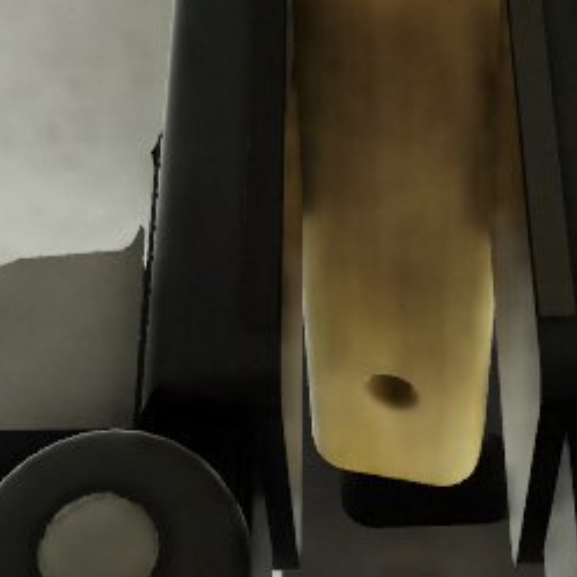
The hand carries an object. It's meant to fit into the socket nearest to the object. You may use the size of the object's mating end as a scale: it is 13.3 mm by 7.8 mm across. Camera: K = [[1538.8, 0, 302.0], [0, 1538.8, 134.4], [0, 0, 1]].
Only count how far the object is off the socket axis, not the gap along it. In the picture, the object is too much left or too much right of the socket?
Too much left
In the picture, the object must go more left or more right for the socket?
More right
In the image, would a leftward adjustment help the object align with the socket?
No
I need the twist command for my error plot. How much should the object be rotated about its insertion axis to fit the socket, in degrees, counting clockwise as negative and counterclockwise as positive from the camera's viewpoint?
14°
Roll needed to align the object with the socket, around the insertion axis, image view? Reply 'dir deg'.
ccw 14
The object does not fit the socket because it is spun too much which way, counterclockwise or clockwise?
clockwise
